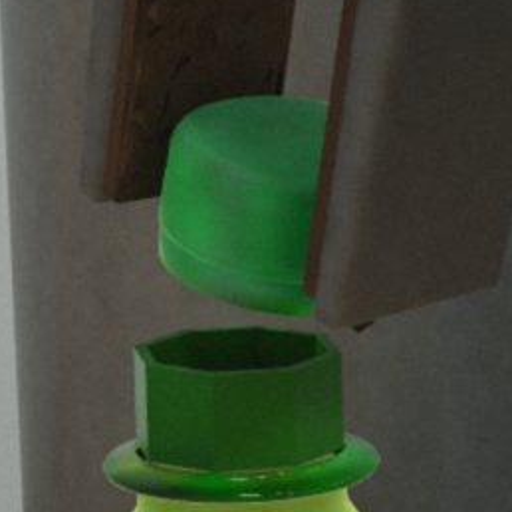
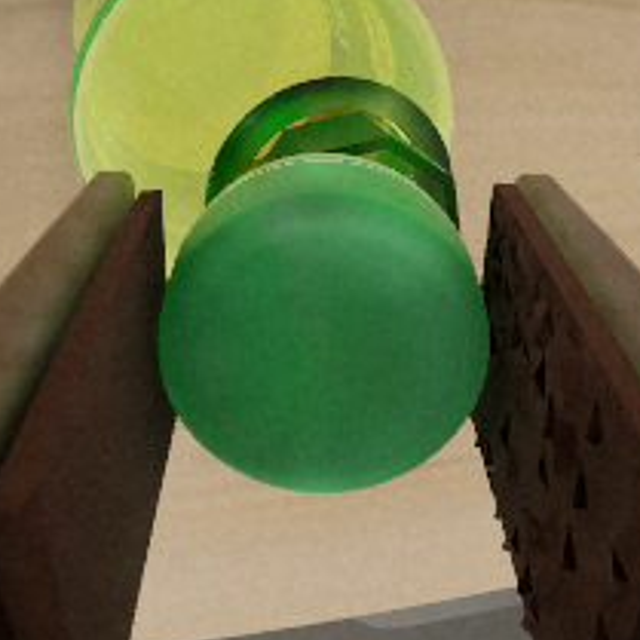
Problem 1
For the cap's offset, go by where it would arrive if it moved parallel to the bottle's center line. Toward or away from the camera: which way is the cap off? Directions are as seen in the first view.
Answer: Toward the camera
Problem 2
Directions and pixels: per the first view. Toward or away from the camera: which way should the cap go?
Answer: Away from the camera
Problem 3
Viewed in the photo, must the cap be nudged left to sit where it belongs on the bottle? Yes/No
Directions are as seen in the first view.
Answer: Yes
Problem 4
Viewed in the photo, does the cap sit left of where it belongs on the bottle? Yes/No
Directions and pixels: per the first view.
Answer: No
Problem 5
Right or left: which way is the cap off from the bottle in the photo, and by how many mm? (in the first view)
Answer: Right, 6 mm
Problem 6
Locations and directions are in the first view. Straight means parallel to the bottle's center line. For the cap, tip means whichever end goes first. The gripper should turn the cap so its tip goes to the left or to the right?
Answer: So the tip goes to the right.
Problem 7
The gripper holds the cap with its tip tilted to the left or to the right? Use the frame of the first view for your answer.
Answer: The tip is tilted to the left.
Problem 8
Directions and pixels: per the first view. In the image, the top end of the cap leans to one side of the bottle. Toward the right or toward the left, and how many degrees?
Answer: Toward the right, 9°
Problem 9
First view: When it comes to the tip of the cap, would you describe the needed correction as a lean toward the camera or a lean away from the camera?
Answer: Toward
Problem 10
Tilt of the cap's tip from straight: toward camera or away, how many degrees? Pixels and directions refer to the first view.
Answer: Away, 11°
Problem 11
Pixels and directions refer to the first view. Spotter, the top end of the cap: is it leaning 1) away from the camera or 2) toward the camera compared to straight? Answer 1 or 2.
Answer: 2
